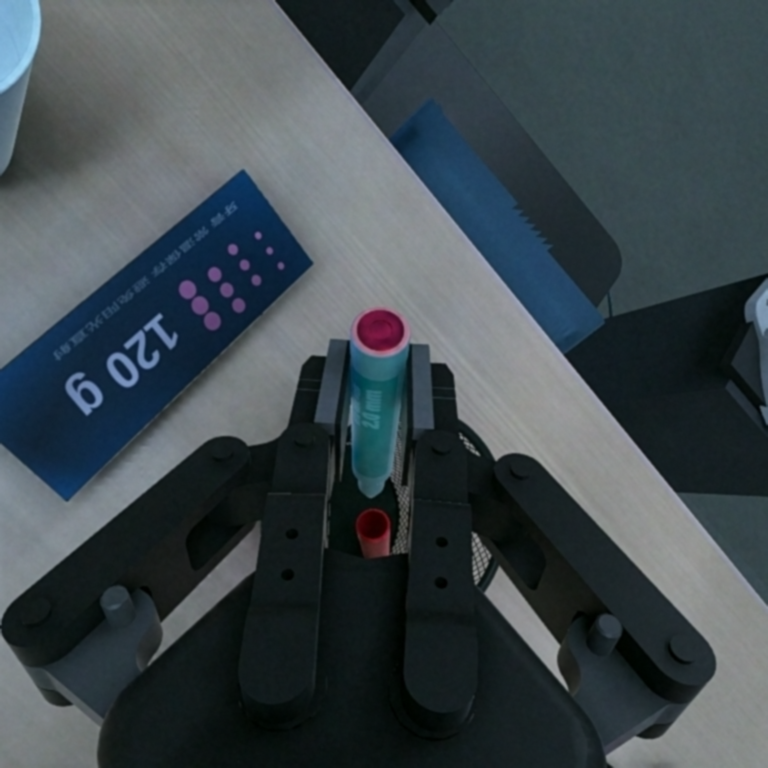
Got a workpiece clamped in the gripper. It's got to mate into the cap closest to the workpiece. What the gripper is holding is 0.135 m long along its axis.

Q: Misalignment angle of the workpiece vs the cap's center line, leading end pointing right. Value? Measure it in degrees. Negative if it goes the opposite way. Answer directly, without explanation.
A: -3

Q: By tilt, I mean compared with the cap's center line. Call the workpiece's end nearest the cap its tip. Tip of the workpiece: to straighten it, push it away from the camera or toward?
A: Toward

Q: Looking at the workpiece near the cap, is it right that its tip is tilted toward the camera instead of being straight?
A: No

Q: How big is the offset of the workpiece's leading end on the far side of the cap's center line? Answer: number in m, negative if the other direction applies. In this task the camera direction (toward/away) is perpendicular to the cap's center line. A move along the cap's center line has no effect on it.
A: 0.002
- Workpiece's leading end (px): (370, 494)
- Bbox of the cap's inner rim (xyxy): [358, 511, 387, 538]
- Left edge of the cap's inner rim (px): (358, 526)
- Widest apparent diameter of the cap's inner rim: 28 px
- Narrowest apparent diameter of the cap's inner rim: 27 px
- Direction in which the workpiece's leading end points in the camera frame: [-0.04, 0.48, 0.88]
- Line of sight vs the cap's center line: 21°
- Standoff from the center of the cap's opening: 0.031 m
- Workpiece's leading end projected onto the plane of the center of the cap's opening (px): (373, 520)
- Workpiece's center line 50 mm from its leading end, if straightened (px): (364, 443)
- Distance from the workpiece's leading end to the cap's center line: 0.002 m
